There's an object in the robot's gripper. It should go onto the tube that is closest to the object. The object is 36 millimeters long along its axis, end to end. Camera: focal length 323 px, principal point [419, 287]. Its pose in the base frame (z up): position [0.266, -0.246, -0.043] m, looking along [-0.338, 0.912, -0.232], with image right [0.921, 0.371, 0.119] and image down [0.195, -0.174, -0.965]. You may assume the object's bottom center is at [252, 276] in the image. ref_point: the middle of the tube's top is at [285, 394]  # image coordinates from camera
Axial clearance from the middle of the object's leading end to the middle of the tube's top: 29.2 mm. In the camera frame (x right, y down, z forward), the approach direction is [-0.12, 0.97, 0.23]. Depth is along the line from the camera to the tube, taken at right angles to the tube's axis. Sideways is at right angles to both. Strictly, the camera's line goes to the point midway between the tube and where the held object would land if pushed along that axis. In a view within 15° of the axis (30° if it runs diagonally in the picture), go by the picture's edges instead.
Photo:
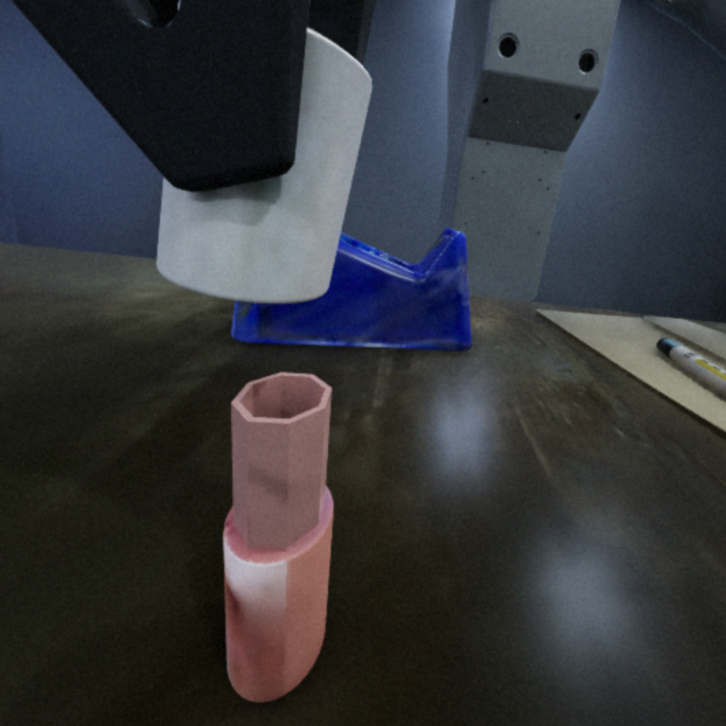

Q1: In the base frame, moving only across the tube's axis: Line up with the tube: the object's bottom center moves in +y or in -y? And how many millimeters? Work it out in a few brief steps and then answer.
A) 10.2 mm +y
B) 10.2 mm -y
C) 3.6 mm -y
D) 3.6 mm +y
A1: Move right ≈ 6.2 mm, along [0.70, 0.72, 0.00]
Move away from the camera ≈ 8.2 mm, along [-0.72, 0.70, 0.00]
y: 6.2 × 0.72 + 8.2 × 0.7 = 10.2 mm
Answer: A
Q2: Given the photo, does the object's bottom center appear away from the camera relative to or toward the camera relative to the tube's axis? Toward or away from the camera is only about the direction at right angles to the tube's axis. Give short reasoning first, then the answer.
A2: Bottom at [252, 276], tube at [285, 394]
Gap along the axis ≈ 29.2 mm
Pushed straight on, it lands at [252, 422]
Its miss has a component of 22.8 px toward the camera
Scale that way ≈ 2.79 px/mm
Offset = 22.8 / 2.79 = 8.2 mm
Answer: Toward
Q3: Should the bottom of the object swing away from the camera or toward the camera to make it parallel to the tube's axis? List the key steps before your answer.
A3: If it were straight, the object would be seen about 77° from end-on
It's seen about 72° from end-on
Its top leans 77 - 72 = 5° toward the camera, so its bottom points away from the camera
Answer: Toward
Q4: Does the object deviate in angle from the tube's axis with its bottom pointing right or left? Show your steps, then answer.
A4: Bottom at [252, 276]
10 mm back along its center line: [260, 220]
If it were straight, that would be at [251, 218]
The difference has a component of 9.2 px right
At about 6.72 px/mm, that's 9.2 / 6.72 = 1.4 mm
Its top leans asin(1.4 / 10) = 8° that way, so its bottom points left
Answer: Left
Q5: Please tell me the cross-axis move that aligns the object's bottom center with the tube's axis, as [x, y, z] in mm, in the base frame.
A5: [-1.6, 10.1, 0.0]
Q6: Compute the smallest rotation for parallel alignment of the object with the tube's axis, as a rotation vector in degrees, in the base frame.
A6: [3, -8, 0]
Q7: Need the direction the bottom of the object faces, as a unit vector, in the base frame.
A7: [-0.14, -0.05, -0.99]
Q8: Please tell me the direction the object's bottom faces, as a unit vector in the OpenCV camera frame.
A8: [-0.27, 0.93, 0.23]
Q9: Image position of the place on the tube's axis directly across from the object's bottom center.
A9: [288, 268]
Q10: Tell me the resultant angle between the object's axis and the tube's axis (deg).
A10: 9
